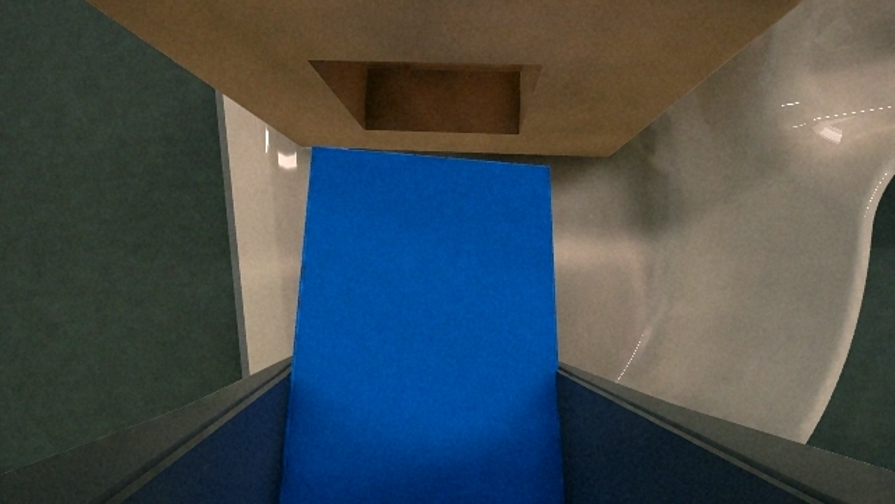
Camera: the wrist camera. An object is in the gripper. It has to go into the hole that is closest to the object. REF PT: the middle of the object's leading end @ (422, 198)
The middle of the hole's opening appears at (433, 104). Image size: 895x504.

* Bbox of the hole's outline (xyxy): [306, 59, 543, 134]
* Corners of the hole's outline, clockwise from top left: (306, 59), (543, 64), (518, 134), (363, 129)
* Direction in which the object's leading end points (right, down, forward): [0.01, -0.97, 0.24]
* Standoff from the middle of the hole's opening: 23 mm
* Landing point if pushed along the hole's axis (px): (427, 97)
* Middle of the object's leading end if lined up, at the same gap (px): (429, 200)
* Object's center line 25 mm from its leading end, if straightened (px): (417, 307)
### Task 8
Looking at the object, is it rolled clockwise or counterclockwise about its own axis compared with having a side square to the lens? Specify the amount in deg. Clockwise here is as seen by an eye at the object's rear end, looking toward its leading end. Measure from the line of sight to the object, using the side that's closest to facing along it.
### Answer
6° clockwise
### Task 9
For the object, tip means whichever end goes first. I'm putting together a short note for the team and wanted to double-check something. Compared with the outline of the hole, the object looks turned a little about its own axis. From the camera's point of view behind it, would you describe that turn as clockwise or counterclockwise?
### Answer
Clockwise
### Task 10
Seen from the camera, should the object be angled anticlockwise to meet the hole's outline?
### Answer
Yes
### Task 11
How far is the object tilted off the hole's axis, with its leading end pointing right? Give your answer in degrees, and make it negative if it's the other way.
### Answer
-1
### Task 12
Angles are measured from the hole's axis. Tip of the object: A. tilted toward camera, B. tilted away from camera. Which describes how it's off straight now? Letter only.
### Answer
B
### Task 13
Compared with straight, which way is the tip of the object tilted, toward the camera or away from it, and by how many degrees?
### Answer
Away from the camera, 12°
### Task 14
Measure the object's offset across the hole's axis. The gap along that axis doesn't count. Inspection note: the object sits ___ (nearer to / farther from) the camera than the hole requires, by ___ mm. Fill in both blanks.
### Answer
Nearer to, 4 mm
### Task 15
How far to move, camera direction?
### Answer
4 mm away from the camera.
